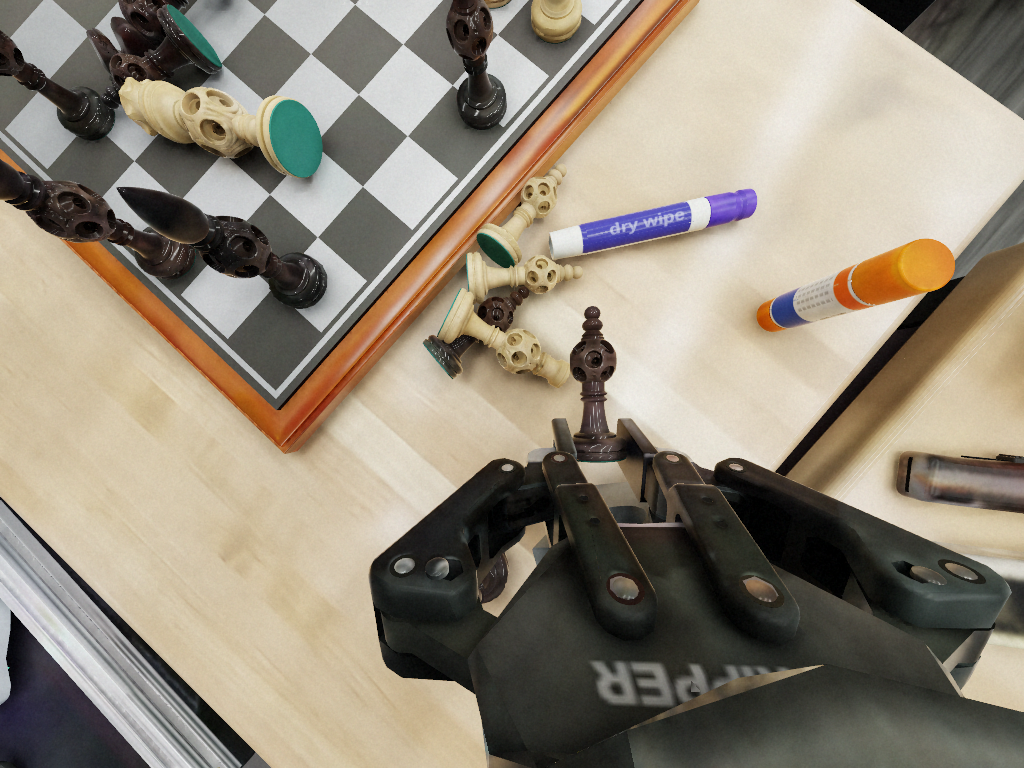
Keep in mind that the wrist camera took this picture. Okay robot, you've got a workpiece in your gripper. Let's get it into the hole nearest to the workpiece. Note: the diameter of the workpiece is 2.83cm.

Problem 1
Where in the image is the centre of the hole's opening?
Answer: (611, 519)
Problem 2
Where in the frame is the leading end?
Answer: (594, 457)
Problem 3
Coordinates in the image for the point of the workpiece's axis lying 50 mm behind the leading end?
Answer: (591, 347)
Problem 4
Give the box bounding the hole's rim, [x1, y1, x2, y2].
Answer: [578, 505, 646, 535]
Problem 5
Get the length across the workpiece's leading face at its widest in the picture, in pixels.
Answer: 64 px
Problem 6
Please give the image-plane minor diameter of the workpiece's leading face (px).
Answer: 11 px
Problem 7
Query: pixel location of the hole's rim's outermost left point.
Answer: (578, 526)
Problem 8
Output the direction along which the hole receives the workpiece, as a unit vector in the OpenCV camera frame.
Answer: [0.27, 0.96, -0.05]
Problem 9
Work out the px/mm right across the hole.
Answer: 2.3
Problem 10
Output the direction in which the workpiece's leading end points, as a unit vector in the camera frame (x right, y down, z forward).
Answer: [0.02, 1.00, -0.04]
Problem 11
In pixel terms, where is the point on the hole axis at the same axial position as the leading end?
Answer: (594, 460)
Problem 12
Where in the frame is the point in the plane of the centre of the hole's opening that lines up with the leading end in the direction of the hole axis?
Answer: (611, 514)
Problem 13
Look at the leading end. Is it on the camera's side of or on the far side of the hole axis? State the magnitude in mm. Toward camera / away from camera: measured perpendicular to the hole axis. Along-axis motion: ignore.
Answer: Far side, 5.4 mm
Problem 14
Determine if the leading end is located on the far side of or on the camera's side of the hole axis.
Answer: Far side
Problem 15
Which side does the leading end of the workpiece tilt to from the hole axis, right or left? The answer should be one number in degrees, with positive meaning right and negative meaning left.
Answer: -14
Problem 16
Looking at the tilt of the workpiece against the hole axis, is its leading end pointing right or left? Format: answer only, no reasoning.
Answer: Left
